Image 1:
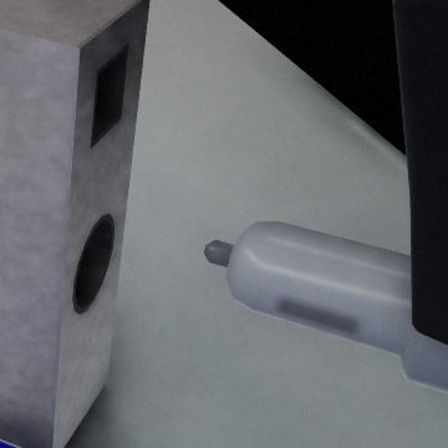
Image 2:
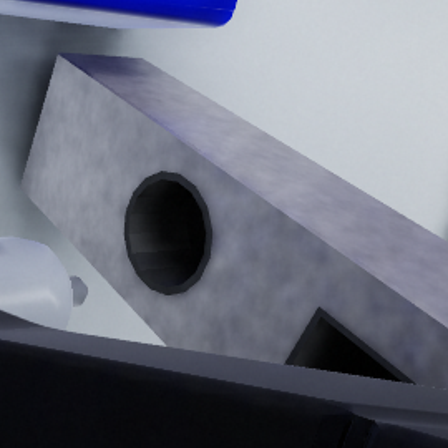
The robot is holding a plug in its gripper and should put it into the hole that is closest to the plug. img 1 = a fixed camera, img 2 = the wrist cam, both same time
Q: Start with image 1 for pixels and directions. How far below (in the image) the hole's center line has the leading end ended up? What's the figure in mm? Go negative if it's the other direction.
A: -9.5
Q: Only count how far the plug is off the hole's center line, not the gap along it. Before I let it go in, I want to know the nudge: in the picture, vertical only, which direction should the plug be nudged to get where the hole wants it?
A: Down
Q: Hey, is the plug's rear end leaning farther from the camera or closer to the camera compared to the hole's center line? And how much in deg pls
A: 0 degrees
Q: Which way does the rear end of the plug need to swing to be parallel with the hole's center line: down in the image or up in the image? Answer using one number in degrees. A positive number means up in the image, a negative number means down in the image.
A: 0
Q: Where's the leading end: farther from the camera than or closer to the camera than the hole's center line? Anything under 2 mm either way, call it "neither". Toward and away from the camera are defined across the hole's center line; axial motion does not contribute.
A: Closer
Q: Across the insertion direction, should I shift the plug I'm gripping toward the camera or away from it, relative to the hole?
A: I should shift it away from the camera.
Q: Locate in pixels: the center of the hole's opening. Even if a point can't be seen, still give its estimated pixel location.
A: (94, 264)
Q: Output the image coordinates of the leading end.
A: (205, 249)
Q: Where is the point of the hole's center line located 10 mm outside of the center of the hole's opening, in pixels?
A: (138, 277)
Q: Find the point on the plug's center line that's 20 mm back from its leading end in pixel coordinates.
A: (303, 276)
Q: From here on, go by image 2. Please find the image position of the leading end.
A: (84, 290)
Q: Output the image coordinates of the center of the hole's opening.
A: (164, 233)
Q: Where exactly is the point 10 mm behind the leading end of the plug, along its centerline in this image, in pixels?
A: (30, 296)
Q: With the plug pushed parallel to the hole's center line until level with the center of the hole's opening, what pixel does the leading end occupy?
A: (191, 279)
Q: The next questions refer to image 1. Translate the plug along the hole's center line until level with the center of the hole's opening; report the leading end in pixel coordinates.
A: (104, 219)
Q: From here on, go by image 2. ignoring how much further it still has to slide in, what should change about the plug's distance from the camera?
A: make it farther
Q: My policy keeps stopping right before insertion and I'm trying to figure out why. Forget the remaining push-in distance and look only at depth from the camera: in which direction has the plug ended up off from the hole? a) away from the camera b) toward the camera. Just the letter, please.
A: b
